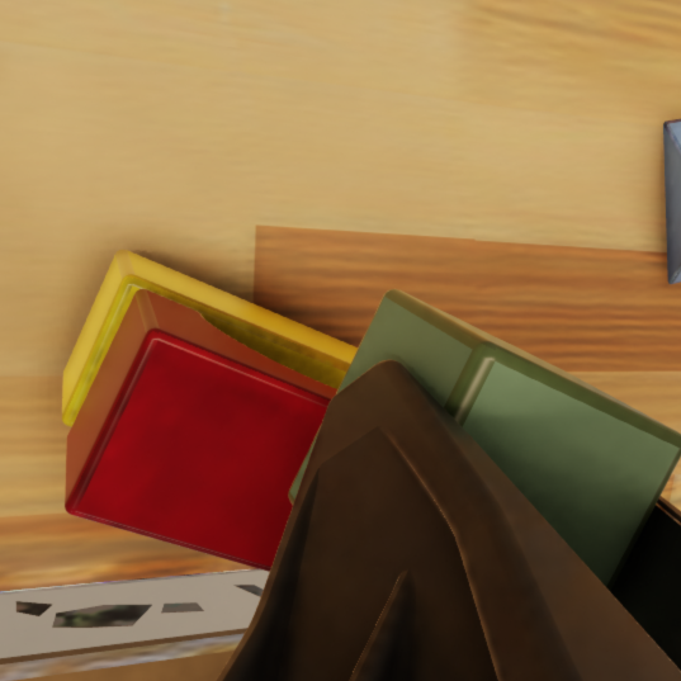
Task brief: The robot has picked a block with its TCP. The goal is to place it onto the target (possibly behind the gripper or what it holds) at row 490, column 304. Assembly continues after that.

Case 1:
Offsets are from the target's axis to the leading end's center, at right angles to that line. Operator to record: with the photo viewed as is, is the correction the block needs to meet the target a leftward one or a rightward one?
Leftward

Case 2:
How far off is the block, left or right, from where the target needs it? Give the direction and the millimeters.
12 mm right

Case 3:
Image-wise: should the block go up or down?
Down

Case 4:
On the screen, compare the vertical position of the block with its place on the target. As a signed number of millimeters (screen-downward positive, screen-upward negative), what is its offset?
-16 mm

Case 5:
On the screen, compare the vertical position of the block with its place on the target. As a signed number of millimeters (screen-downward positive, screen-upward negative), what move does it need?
+16 mm
